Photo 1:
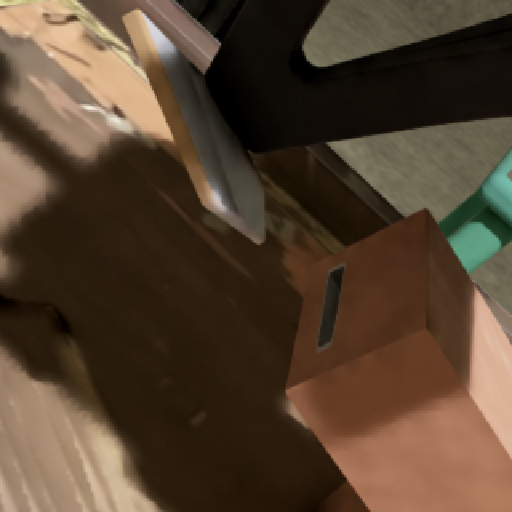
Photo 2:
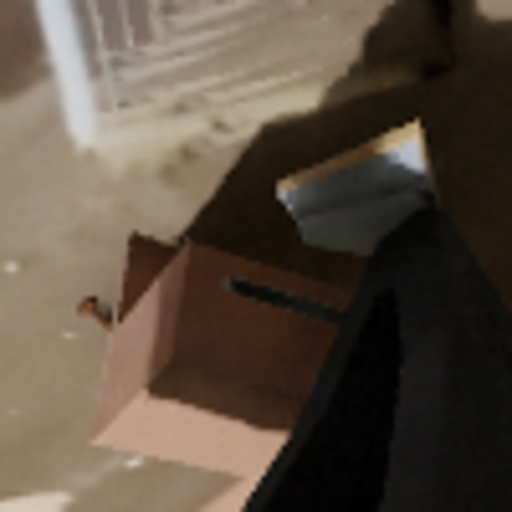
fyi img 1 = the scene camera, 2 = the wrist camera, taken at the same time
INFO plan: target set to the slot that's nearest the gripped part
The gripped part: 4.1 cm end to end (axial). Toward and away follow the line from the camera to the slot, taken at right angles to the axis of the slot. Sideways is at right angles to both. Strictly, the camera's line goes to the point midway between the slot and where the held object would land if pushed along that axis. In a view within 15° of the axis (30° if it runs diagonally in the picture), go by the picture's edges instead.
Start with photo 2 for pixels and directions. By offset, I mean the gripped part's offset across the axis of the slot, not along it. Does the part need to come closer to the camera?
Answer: No.

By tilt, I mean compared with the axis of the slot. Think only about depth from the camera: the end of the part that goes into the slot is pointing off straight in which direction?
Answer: Away from the camera

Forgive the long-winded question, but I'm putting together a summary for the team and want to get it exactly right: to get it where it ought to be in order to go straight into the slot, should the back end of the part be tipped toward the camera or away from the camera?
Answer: Away

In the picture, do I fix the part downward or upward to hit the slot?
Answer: Fix it downward in the picture.

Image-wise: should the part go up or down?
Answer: Down
